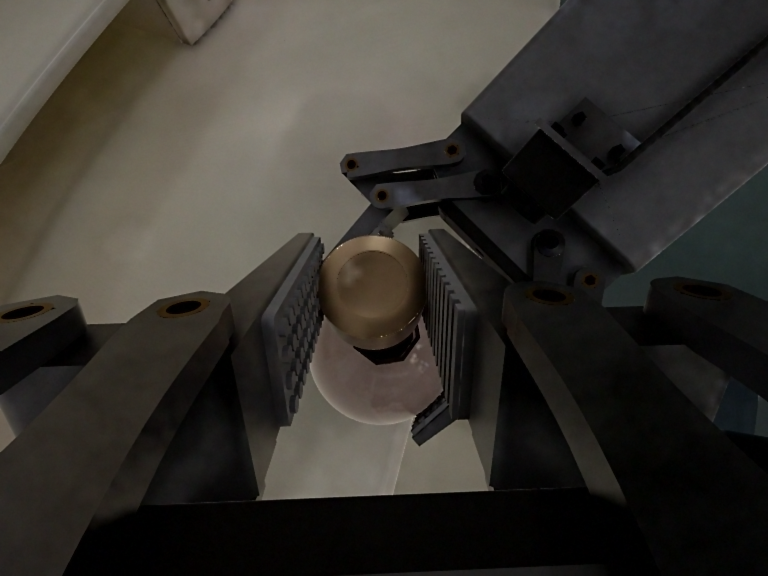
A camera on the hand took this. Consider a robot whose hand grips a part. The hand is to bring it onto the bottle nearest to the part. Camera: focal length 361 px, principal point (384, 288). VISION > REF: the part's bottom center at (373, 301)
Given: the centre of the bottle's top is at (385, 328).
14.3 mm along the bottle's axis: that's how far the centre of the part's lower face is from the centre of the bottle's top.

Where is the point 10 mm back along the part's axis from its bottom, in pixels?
(372, 289)
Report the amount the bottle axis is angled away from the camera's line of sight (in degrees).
6 degrees
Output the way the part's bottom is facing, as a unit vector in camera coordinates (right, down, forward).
[0.00, 0.36, 0.93]
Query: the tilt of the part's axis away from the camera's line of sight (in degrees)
19 degrees
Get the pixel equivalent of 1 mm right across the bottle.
3.0
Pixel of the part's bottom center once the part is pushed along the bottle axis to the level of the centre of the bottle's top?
(374, 309)
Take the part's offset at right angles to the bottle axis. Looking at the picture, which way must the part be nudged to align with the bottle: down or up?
Down
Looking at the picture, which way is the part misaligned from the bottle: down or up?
Up
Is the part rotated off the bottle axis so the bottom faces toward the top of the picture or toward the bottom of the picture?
down
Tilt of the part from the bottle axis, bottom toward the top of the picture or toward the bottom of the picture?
down
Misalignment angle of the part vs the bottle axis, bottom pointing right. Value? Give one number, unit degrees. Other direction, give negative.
0
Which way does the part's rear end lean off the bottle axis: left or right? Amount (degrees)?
0 degrees
